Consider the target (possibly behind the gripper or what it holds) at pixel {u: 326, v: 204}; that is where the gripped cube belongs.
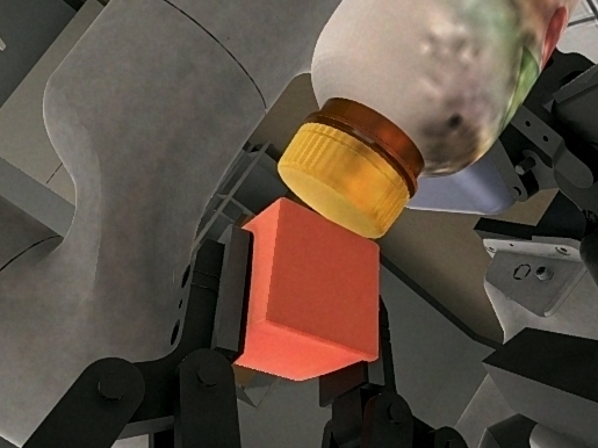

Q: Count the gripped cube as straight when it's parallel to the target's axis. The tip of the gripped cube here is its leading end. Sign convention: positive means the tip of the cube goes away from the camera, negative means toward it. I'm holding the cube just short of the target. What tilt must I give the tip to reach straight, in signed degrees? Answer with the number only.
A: -27

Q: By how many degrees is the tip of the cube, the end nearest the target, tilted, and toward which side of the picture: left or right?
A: 25° to the left

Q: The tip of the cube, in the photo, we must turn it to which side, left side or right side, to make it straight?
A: right

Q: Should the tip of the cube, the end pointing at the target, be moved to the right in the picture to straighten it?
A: Yes

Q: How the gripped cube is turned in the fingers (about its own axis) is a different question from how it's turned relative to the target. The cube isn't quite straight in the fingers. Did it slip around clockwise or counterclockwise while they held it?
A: It slipped around clockwise, 8 degrees.

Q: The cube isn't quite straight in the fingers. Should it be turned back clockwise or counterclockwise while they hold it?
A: It should be turned back counterclockwise, 8 degrees.
